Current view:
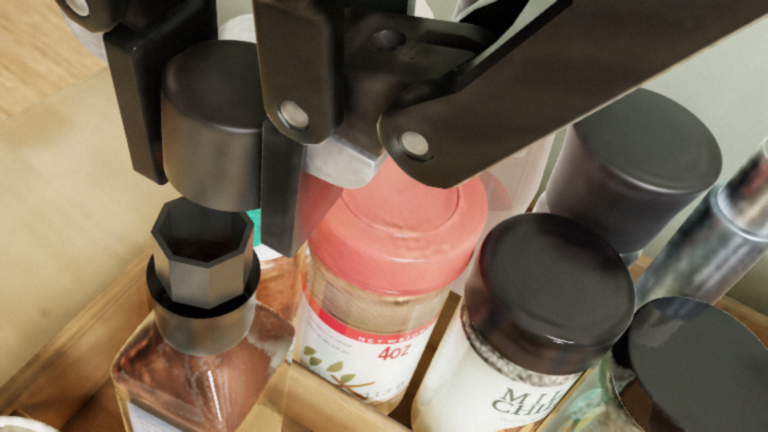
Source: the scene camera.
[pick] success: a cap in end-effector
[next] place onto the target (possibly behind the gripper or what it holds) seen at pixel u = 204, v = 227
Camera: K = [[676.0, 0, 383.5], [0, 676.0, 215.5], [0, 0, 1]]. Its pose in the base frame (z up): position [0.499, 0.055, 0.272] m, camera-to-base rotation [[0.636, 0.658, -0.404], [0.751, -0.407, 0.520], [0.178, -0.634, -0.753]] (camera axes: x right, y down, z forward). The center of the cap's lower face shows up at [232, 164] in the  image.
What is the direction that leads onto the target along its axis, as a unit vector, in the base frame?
[0.00, 0.00, -1.00]
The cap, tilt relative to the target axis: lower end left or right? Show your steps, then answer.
Lower end at [232, 164]
20 mm back along its center line: [240, 80]
If it were straight, that would be at [233, 85]
The difference has a component of 7.1 px right
At about 5.82 px/mm, that's 7.1 / 5.82 = 1.2 mm
Its back end leans asin(1.2 / 20) = 3° that way, so its lower end points left
Final answer: left
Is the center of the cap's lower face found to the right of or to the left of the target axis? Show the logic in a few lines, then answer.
Lower end at [232, 164], target at [204, 227]
Gap along the axis ≈ 18.9 mm
Pushed straight on, it lands at [231, 223]
Its miss has a component of 27.3 px right
Scale that way ≈ 4.75 px/mm
Offset = 27.3 / 4.75 = 5.7 mm
Final answer: right
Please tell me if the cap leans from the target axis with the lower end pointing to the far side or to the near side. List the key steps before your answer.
If it were straight, the cap would be seen about 44° from end-on
It's seen about 48° from end-on
Its back end leans 48 - 44 = 4° to the far side, so its lower end points to the near side
Final answer: near side
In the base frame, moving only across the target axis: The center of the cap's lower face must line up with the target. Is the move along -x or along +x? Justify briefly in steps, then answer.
Move right ≈ -5.8 mm, along [0.51, 0.86, 0.00]
Move to the far side ≈ -1.0 mm, along [-0.86, 0.51, 0.00]
x: -5.8 × 0.51 + -1.0 × -0.86 = -2.1 mm
Final answer: -x
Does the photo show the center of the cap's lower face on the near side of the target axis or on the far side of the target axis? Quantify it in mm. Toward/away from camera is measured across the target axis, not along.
1.0 mm to the far side
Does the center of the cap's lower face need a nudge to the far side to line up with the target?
no
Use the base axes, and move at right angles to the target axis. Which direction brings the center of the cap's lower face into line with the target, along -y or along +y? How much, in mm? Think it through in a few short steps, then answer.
Move right ≈ -5.8 mm, along [0.51, 0.86, 0.00]
Move to the far side ≈ -1.0 mm, along [-0.86, 0.51, 0.00]
y: -5.8 × 0.86 + -1.0 × 0.51 = -5.5 mm
Final answer: 5.5 mm -y
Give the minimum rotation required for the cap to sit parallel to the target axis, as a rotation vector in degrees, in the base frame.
[5, 1, 0]
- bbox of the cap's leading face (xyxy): [163, 121, 297, 211]
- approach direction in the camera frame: [-0.18, 0.63, 0.75]
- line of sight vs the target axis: 38°
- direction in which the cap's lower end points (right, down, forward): [-0.23, 0.68, 0.70]
